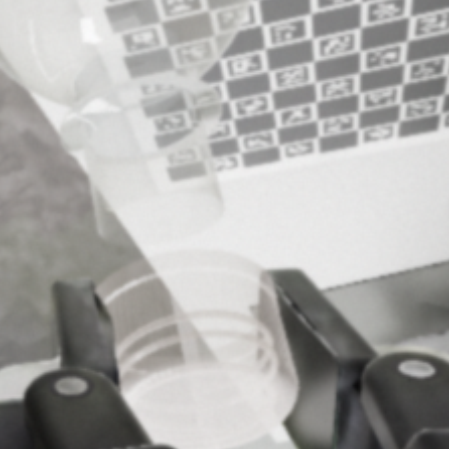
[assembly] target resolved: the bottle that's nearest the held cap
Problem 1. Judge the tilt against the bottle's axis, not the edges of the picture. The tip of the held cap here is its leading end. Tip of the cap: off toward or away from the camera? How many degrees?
Away, 16.1°

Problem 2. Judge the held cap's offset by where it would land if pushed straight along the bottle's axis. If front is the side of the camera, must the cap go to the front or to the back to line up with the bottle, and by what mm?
To the back, 10.8 mm.

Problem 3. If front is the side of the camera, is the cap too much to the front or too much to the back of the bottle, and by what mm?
Too much to the front, 10.8 mm.

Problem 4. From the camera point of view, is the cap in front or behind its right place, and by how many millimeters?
In front, 10.8 mm
